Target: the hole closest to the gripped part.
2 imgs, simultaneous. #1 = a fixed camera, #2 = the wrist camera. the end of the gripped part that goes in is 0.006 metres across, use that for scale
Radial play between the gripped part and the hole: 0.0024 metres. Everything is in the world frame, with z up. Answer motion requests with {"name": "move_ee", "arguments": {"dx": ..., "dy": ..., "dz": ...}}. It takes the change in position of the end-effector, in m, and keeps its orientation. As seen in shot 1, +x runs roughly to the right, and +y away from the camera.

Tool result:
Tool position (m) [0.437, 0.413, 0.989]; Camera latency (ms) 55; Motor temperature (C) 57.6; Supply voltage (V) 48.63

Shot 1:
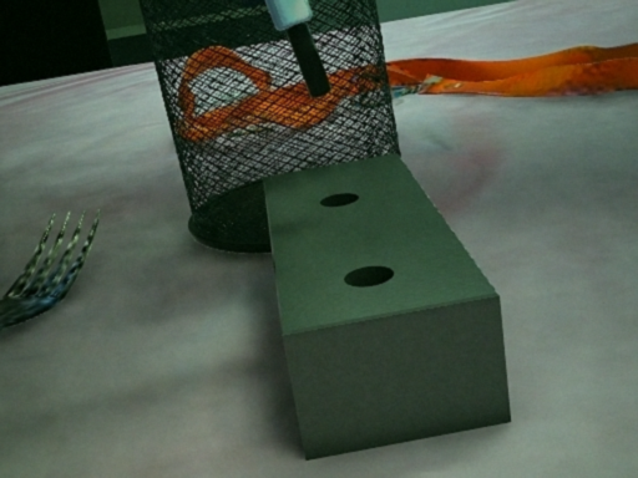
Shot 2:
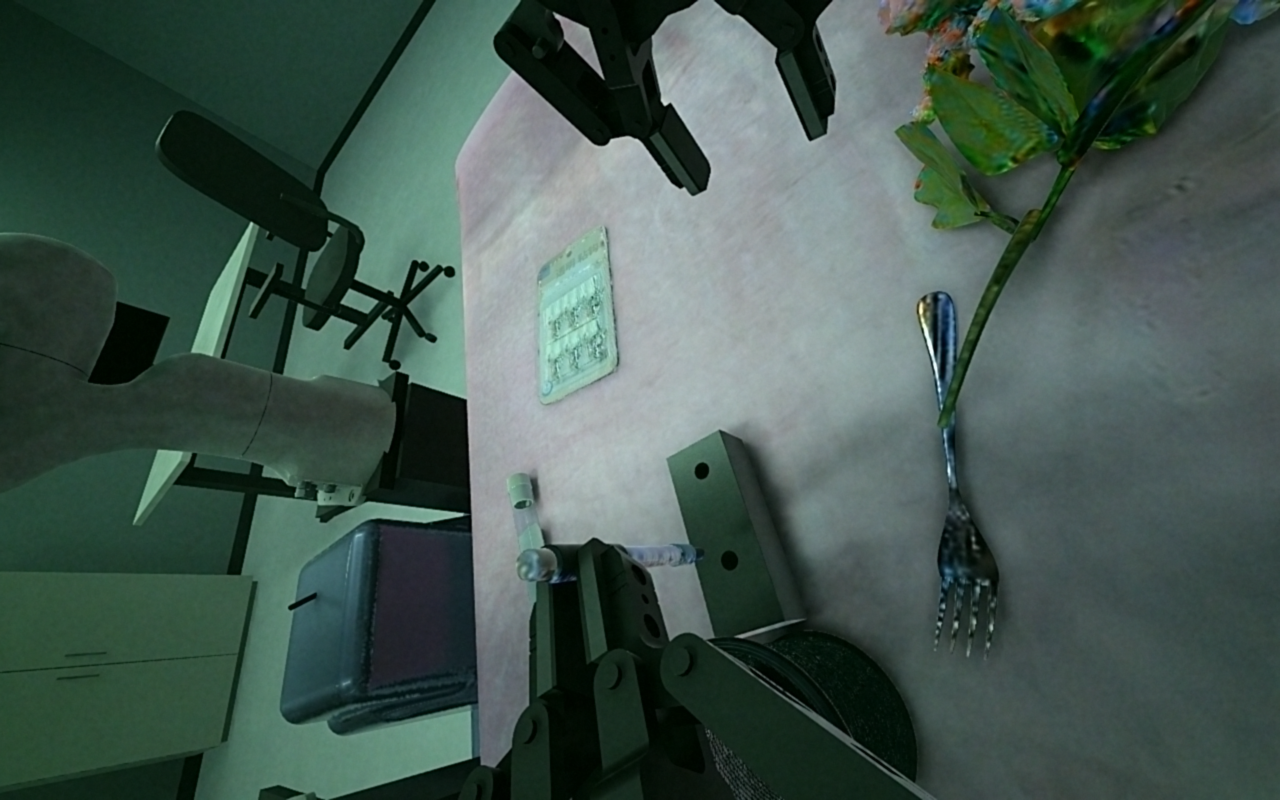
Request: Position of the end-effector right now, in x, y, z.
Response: [0.437, 0.413, 0.989]
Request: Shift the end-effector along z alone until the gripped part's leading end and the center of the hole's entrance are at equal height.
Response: {"name": "move_ee", "arguments": {"dx": 0.000, "dy": 0.000, "dz": -0.030}}
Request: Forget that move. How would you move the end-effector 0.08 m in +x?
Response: {"name": "move_ee", "arguments": {"dx": 0.080, "dy": 0.000, "dz": 0.000}}
